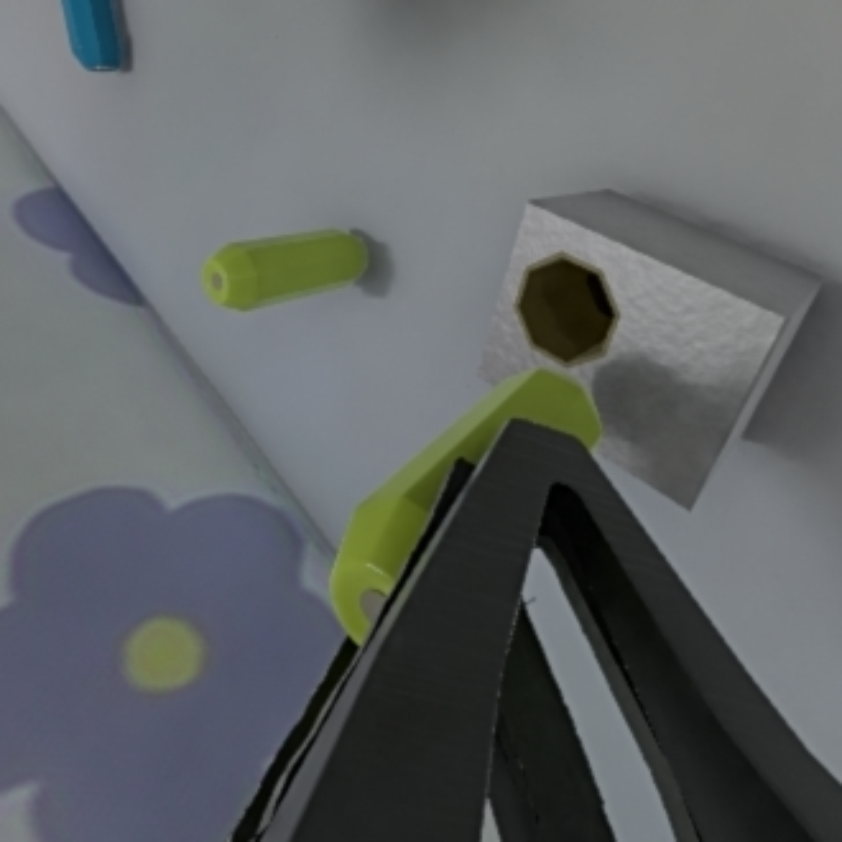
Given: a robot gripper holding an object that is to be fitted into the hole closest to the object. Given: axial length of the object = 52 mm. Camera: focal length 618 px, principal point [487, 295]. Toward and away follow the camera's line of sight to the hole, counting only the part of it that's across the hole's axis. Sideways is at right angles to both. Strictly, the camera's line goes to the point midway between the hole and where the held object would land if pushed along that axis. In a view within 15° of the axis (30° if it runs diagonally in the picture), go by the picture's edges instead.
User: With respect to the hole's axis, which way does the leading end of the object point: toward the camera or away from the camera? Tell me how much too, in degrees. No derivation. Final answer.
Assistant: 3° away

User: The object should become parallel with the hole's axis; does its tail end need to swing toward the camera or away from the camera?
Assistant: away

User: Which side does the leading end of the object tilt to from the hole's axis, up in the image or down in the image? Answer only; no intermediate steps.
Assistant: up

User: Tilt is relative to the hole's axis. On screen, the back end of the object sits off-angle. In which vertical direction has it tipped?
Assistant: Down

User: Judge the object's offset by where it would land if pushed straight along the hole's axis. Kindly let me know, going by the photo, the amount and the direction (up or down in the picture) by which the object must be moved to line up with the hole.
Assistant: Up, 15.0 mm

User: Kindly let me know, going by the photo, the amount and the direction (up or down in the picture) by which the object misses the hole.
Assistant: Down, 15.0 mm

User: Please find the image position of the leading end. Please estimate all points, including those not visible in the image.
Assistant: [560, 405]

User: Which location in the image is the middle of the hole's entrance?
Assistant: [564, 310]

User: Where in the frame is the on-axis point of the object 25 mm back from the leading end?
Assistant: [494, 480]

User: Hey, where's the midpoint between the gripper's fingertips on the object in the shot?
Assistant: [493, 500]

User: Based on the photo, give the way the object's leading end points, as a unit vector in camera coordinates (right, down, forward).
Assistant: [0.48, -0.28, 0.83]

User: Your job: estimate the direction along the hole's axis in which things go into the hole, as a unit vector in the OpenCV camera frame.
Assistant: [0.58, -0.20, 0.79]

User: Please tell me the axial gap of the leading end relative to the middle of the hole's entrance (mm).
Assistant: 15.5
